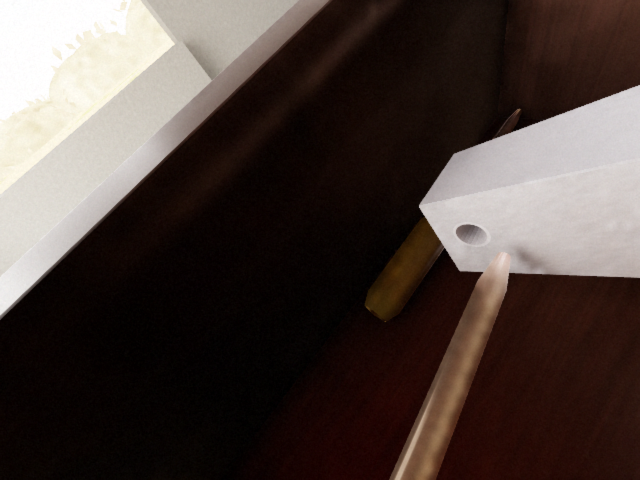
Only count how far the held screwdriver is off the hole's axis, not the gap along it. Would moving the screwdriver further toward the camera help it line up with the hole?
No

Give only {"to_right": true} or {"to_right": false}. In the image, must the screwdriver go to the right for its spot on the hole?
{"to_right": false}

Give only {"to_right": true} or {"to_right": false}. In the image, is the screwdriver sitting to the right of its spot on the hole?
{"to_right": true}
